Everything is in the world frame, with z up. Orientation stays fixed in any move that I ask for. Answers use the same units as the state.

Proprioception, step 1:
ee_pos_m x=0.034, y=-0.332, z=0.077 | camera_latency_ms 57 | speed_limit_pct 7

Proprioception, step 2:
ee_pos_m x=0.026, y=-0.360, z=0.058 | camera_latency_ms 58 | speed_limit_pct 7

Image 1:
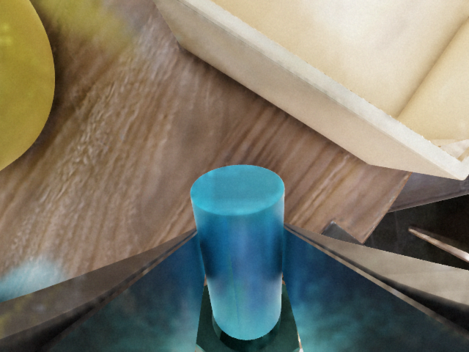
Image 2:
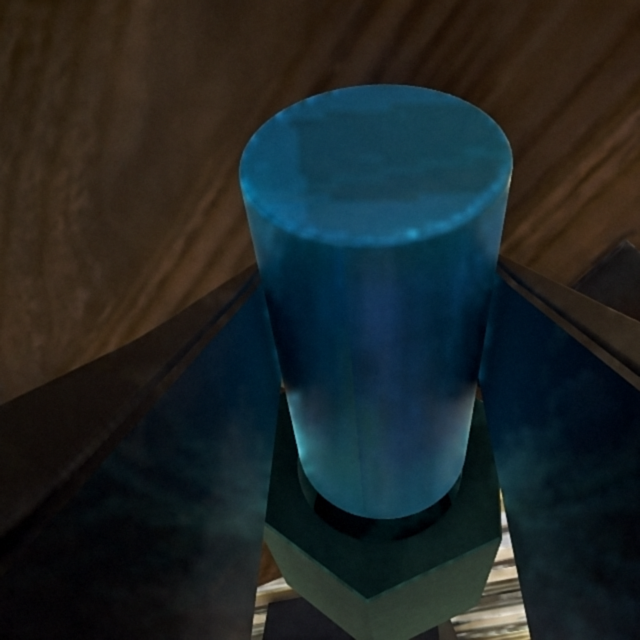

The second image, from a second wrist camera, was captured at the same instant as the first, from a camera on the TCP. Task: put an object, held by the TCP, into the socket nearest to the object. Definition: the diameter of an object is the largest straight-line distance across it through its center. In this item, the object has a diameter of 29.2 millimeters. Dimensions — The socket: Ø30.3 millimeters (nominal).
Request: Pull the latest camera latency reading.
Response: 58 ms
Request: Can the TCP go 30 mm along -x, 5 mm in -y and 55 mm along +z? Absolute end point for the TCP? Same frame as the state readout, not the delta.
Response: x=-0.004, y=-0.365, z=0.113
